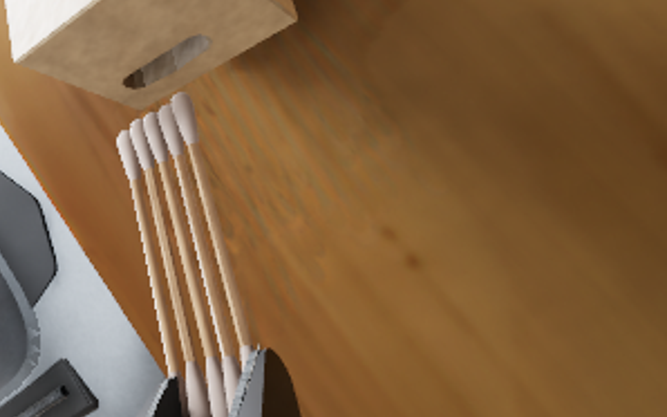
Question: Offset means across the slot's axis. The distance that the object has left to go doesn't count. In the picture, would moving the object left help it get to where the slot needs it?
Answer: No
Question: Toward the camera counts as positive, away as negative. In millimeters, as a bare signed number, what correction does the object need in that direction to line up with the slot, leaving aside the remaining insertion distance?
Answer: -2.8
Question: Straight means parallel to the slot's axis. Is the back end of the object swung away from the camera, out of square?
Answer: No
